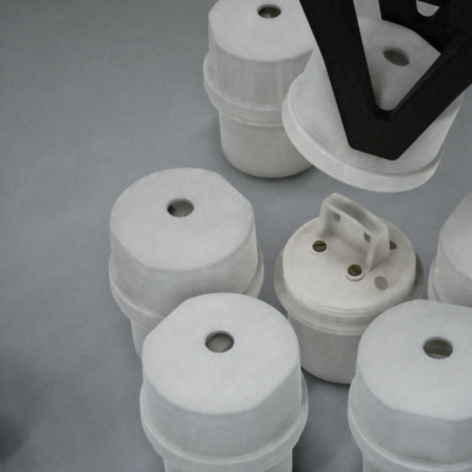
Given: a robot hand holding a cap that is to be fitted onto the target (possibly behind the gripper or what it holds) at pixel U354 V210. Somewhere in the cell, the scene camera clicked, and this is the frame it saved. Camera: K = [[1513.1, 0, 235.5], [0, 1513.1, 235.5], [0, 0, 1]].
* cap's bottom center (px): [360, 133]
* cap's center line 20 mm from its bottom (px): [383, 84]
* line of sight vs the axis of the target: 45°

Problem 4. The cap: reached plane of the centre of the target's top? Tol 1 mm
no
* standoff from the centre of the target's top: 27 mm
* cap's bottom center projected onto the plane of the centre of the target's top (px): [358, 197]

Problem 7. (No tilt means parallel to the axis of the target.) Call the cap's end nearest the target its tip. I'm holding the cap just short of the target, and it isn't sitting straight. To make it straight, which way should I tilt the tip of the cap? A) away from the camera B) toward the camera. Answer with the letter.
A

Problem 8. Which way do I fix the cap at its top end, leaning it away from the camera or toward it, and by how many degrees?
Toward the camera, 3°

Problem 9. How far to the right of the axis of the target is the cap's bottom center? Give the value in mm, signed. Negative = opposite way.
1

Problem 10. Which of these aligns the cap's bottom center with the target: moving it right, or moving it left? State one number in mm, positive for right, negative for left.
-1

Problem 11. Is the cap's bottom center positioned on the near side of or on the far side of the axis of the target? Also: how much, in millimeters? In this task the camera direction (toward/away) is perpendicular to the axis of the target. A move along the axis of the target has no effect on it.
far side, 6 mm

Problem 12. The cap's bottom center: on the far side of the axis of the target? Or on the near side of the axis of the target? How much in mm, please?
far side, 6 mm

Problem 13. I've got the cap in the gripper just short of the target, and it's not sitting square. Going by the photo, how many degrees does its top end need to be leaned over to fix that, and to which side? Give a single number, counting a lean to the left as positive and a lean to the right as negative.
19°

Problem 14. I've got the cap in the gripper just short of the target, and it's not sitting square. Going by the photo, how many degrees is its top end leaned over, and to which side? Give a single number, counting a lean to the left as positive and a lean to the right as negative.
-19°
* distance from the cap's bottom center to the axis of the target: 6 mm
